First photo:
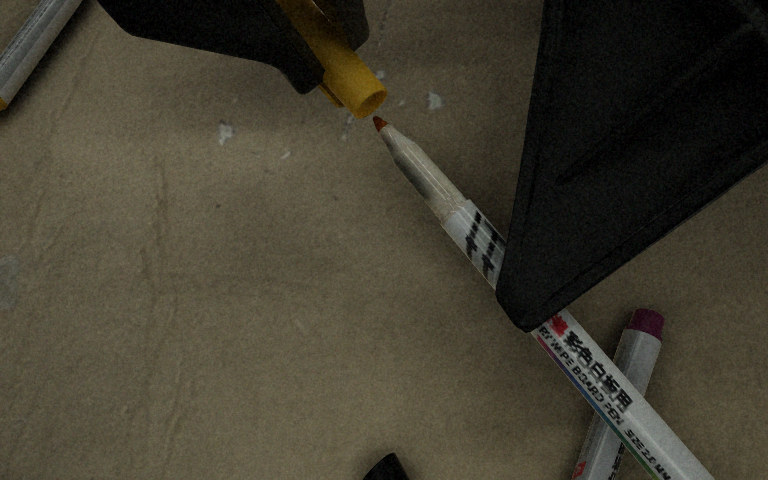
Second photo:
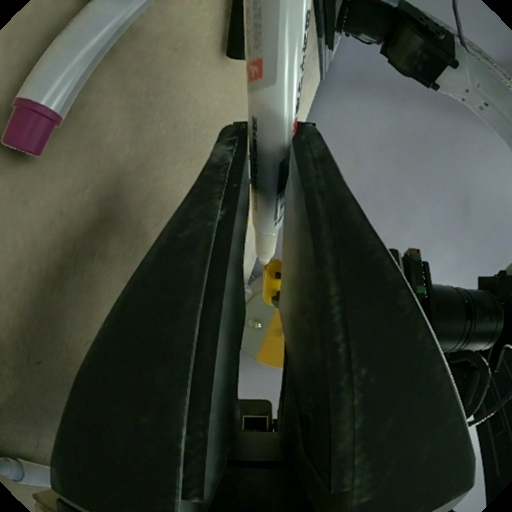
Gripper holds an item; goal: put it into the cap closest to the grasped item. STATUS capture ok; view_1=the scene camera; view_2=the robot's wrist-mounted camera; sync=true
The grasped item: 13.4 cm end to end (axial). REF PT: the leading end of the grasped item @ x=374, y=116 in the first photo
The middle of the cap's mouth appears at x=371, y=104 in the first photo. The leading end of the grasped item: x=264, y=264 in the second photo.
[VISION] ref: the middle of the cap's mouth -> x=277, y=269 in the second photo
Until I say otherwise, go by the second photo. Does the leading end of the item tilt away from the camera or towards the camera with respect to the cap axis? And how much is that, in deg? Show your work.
Leading end at x=264, y=264
50 mm back along its center line: x=268, y=187
If it were straight, that would be at x=267, y=187
The difference has a component of 0.5 px away from the camera
At about 2.59 px/mm, that's 0.5 / 2.59 = 0.2 mm
Its tail end leans asin(0.2 / 50) = 0° that way
Answer: 0°

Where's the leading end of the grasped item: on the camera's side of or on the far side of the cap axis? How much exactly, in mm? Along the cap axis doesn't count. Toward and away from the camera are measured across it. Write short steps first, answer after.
The second photo: leading end at x=264, y=264, cap at x=277, y=269
The first photo: leading end at x=374, y=116, cap at x=371, y=104
Let g be the gap along the axis, d the offset away from the second photo's camera, and s the offset to the right in the second photo
s ≈ -6.3 mm
In the second photo it looks 1.1 mm out along the axis: 0.41 g + 0.91 d + 0.07 s = 1.1
In the first photo it looks 2.9 mm out along the axis: 0.94 g - 0.02 d - 0.35 s = 2.9
Solving: g = 0.8 mm, d = 1.3 mm
Answer: 1.3 mm to the far side

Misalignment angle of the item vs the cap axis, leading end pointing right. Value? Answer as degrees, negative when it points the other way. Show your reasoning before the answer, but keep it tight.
Leading end at x=264, y=264
50 mm back along its center line: x=268, y=187
If it were straight, that would be at x=267, y=187
The difference has a component of 1.5 px right
At about 3.63 px/mm, that's 1.5 / 3.63 = 0.4 mm
Its tail end leans asin(0.4 / 50) = 0° that way
Answer: 0

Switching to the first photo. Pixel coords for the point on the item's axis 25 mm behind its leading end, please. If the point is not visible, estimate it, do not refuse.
x=433, y=186

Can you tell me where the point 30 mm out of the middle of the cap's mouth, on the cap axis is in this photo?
x=446, y=190

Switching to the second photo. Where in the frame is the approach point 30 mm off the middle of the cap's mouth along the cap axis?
x=283, y=234

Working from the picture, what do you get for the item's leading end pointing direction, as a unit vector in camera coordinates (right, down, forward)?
[0.00, 0.46, 0.89]

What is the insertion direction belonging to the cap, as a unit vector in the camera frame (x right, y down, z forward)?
[0.01, 0.45, 0.89]

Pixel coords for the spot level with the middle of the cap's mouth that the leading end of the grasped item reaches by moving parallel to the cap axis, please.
x=264, y=265

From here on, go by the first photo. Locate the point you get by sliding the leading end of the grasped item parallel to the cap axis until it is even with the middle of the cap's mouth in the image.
x=372, y=114
